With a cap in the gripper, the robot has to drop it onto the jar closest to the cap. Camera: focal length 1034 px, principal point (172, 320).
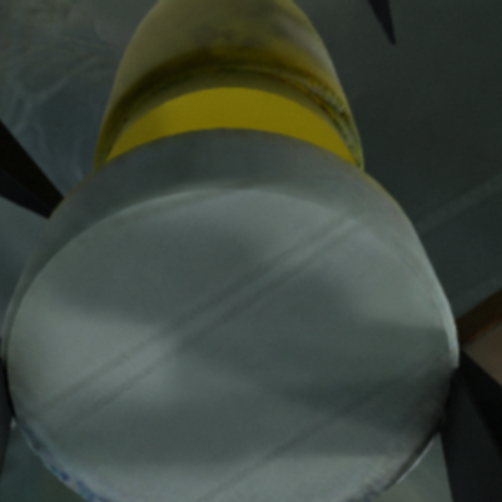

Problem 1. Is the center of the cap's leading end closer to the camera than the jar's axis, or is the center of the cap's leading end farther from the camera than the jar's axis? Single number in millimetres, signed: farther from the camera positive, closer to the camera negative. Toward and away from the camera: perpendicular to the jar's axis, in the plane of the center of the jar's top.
-12
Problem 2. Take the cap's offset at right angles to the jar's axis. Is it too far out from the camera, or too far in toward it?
Too far in toward the camera, 12 mm.
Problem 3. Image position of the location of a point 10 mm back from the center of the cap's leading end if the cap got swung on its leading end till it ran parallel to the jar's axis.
(227, 352)
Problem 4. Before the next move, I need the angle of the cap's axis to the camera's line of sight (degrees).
34
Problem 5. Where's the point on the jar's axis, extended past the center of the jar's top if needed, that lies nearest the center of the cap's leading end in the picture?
(230, 385)
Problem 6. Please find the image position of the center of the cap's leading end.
(226, 315)
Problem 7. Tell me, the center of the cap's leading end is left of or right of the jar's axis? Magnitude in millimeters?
0 mm
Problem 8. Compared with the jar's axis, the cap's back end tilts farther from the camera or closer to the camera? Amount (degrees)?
5° farther
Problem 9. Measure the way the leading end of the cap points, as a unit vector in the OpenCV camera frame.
[0.05, -0.56, 0.83]
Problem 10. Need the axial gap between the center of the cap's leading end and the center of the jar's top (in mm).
59
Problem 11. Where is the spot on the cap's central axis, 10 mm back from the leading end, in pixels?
(226, 357)
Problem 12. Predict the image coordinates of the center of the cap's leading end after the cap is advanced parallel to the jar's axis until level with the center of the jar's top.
(225, 164)
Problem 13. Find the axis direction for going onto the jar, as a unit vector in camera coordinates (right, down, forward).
[0.04, -0.49, 0.87]
